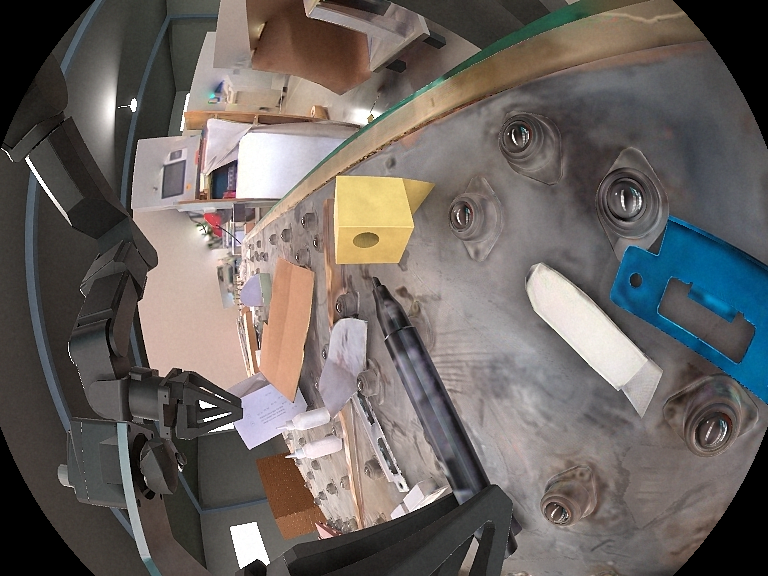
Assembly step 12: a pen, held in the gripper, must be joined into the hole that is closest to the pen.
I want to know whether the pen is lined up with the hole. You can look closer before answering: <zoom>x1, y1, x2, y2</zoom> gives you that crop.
<zoom>270, 170, 480, 380</zoom>
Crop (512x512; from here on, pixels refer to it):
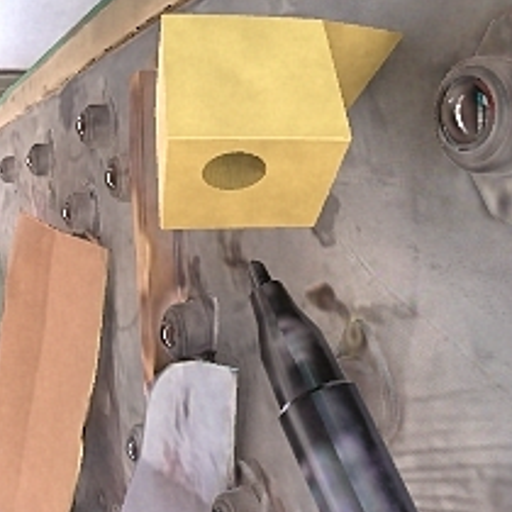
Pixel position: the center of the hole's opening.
(234, 171)
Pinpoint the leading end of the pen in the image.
(252, 261)
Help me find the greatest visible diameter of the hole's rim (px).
65 px
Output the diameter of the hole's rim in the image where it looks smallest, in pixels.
37 px
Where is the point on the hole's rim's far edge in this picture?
(236, 189)
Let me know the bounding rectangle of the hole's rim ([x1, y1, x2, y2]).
[202, 152, 266, 190]
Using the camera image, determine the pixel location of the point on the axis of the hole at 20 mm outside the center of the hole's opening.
(244, 254)
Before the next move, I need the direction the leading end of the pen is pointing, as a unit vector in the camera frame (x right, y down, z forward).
[-0.39, -0.82, 0.42]
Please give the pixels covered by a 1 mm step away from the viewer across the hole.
2.7
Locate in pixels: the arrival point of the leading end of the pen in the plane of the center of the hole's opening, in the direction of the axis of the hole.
(240, 165)
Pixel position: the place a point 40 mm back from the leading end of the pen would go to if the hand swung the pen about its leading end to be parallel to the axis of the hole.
(279, 468)
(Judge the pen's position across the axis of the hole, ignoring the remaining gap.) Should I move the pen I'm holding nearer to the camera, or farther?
I should move it farther.
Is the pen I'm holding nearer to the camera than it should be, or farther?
It's nearer than it should be.
